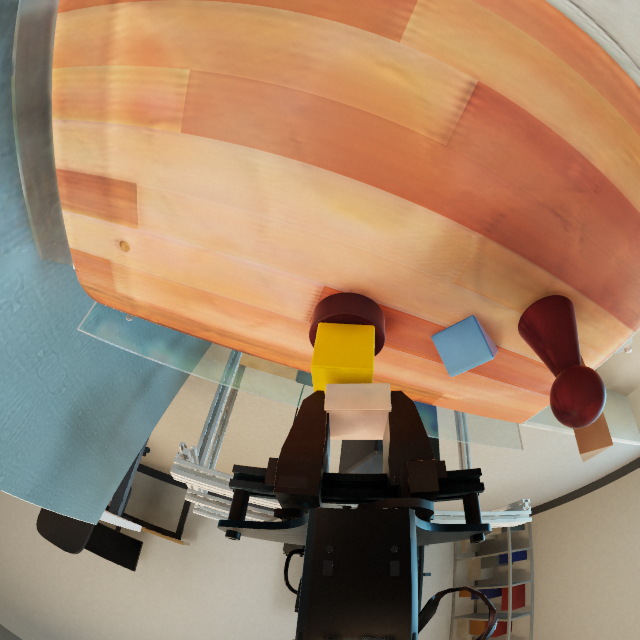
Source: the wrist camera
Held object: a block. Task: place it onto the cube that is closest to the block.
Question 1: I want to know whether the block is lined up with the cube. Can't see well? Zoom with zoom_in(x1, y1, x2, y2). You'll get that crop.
zoom_in(290, 320, 470, 500)
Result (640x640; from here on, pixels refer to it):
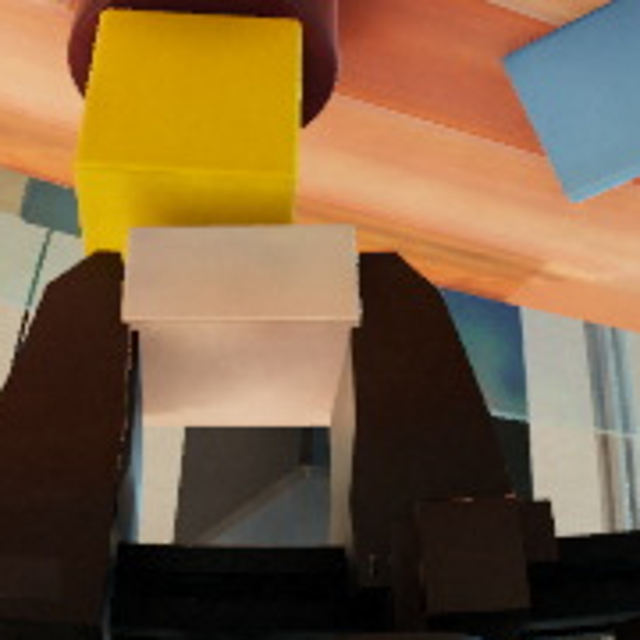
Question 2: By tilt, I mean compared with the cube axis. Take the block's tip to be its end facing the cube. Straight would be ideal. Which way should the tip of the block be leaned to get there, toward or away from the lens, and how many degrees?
Toward the lens, 3.2°
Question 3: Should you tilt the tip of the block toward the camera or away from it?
toward
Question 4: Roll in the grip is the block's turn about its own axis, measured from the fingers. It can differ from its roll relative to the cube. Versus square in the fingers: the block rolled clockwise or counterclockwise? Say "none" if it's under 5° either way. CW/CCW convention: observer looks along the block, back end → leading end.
none
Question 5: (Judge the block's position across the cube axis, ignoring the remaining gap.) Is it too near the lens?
No
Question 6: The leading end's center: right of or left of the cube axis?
Right
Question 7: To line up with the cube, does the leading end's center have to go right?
No
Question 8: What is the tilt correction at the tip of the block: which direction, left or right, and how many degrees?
Right, 3.2°
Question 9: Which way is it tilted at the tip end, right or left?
left
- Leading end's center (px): (241, 286)
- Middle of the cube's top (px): (184, 235)
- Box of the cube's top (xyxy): [70, 164, 299, 295]
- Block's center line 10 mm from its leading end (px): (241, 350)
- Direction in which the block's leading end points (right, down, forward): [0.07, -0.67, 0.74]
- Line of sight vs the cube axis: 57.1°
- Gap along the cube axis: 0.46 cm
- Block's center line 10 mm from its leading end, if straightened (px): (236, 352)
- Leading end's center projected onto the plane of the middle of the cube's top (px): (243, 257)
